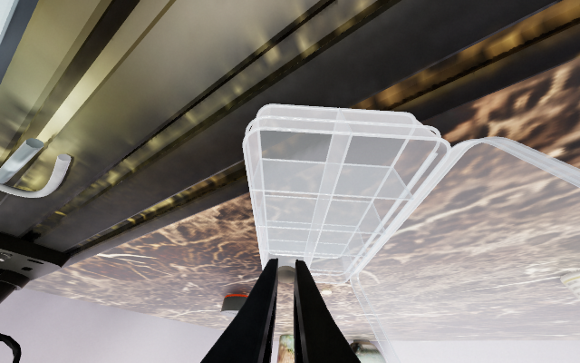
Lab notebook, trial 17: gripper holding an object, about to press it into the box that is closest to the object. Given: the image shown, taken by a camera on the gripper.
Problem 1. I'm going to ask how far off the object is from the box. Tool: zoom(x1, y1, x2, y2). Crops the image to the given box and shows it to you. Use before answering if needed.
zoom(210, 180, 340, 310)
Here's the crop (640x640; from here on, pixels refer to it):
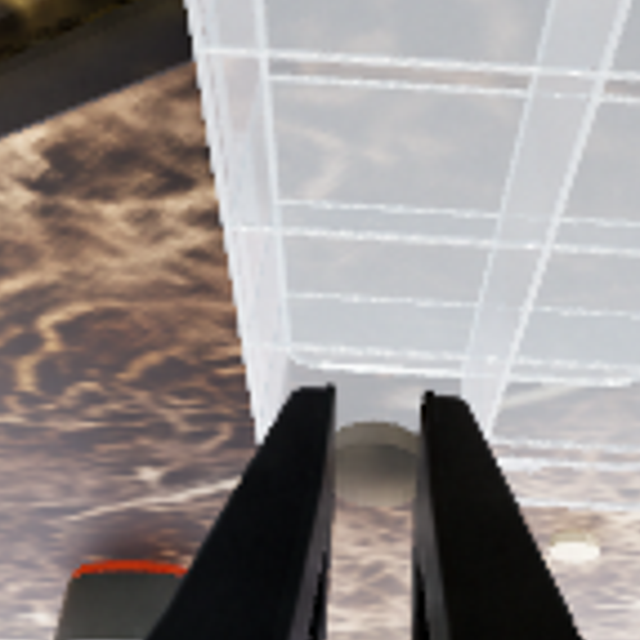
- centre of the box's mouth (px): x=382, y=300
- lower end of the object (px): x=377, y=443
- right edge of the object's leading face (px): x=431, y=447
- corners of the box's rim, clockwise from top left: x=231, y=229, x=542, y=248, x=507, y=359, x=248, y=343
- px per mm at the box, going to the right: 9.4
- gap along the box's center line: 8.5 mm
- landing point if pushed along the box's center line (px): x=381, y=369
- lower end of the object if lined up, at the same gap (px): x=377, y=379

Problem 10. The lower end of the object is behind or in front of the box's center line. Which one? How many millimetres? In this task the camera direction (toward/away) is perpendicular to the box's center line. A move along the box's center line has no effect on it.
behind, 16.6 mm

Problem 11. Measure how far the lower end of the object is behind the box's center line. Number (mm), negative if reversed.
16.6

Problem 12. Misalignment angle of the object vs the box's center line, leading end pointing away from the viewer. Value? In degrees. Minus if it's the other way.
12
